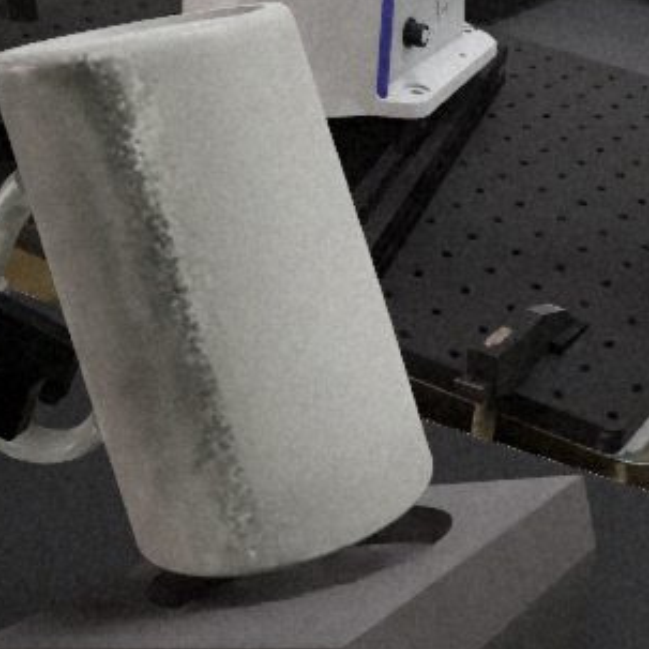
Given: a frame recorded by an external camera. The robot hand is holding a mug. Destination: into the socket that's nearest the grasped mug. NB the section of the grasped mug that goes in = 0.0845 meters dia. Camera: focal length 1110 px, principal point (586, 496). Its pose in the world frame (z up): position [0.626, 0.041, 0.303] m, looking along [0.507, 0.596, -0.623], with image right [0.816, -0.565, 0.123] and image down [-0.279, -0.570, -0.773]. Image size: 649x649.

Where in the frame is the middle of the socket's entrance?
(303, 551)

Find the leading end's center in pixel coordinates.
(288, 497)

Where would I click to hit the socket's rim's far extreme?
(295, 520)

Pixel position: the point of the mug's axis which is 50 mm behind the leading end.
(237, 335)

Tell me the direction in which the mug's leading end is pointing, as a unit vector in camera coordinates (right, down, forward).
[0.14, 0.87, 0.48]

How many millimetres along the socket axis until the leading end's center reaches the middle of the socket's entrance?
16.5 mm

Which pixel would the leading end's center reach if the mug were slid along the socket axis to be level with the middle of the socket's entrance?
(302, 551)

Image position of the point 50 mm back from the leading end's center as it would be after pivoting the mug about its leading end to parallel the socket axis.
(245, 325)

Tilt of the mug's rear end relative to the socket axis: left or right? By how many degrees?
left, 3.0 degrees

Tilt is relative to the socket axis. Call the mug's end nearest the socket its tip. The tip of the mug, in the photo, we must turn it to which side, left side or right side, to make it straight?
left

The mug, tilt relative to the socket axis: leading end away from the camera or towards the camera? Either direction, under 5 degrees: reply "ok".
away

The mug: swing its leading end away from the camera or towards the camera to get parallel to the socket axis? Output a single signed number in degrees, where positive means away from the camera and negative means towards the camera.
-14.2

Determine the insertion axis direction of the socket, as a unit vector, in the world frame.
[0.00, -0.50, -0.87]

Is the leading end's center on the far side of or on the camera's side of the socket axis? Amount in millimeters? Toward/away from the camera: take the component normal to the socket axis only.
Unclear from this view: probably between 7.0 mm to the camera's side and 4.0 mm to the far side. I'd look again from closer, or from another side.

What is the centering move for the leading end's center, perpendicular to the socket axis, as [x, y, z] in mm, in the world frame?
[0.3, 0.1, 0.0]

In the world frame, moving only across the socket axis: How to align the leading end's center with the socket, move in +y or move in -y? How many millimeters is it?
+y, 0.1 mm

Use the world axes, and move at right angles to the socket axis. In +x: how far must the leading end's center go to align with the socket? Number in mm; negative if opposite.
0.3
